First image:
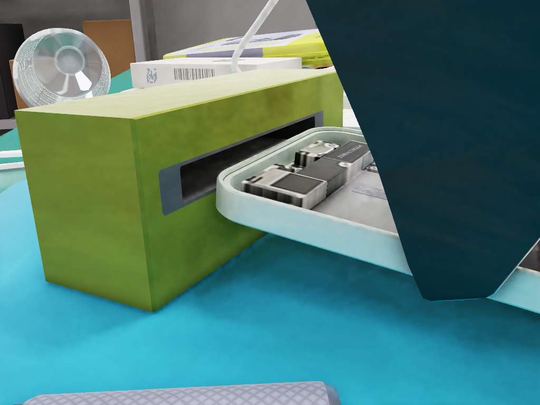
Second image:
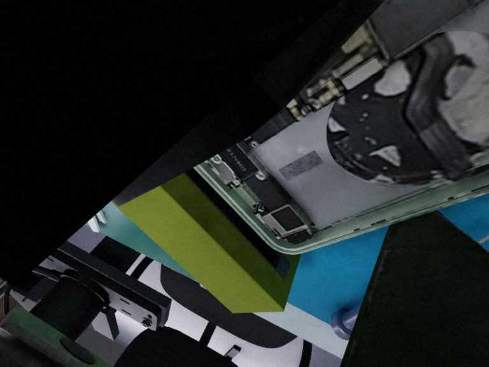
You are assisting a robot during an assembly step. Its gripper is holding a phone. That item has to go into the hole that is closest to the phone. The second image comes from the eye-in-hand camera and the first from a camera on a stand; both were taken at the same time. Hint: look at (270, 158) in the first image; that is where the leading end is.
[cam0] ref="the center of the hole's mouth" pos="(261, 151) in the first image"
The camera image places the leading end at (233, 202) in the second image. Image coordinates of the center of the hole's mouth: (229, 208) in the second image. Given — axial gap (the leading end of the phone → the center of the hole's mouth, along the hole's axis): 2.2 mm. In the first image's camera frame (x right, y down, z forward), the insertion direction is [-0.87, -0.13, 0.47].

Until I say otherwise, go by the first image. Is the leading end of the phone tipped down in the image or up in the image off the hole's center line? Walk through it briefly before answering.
Leading end at (270, 158)
30 mm back along its center line: (372, 182)
If it were straight, that would be at (373, 169)
The difference has a component of 13.8 px down in the image
At about 3.9 px/mm, that's 13.8 / 3.9 = 3.5 mm
Its tail end leans asin(3.5 / 30) = 7° that way, so its leading end points up in the image
Answer: up
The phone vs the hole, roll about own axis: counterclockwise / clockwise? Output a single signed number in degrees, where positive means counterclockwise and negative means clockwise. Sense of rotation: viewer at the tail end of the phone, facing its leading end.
1
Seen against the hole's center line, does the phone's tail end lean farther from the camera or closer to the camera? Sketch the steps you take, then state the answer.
If it were straight, the phone would be seen about 61° from end-on
It's seen about 64° from end-on
Its tail end leans 64 - 61 = 3° farther from the camera, so its leading end points closer to the camera
Answer: farther
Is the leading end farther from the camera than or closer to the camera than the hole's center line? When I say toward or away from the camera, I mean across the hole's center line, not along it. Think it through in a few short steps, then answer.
The first image: leading end at (270, 158), hole at (261, 151)
The second image: leading end at (233, 202), hole at (229, 208)
Let g be the gap along the axis, d the offset away from the first image's camera, and s the offset downward in the first image
s ≈ 1.8 mm
In the first image it looks 2.7 mm out along the axis: 0.87 g + 0.49 d = 2.7
In the second image it looks -1.9 mm across the axis (down is positive): -0.98 d - 0.22 s = -1.9
Solving: g = 2.2 mm, d = 1.5 mm
Answer: farther
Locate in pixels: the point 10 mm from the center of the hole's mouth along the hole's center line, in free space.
(293, 154)
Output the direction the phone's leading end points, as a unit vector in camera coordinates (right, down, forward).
[-0.88, -0.24, 0.42]
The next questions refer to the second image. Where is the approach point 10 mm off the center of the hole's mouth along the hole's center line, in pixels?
(245, 202)
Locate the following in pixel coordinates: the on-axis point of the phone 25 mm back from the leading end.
(279, 178)
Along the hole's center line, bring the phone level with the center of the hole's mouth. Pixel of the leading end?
(230, 203)
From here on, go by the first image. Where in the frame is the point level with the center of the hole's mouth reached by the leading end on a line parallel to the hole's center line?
(263, 158)
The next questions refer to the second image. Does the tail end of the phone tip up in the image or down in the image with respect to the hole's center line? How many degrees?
4° up
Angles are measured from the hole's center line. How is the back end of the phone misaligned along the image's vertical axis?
Tilted up
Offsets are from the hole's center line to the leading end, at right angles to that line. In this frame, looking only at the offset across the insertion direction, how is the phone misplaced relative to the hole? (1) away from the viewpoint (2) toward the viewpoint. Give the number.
1
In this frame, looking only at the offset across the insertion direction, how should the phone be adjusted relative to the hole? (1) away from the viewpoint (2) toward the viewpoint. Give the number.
2
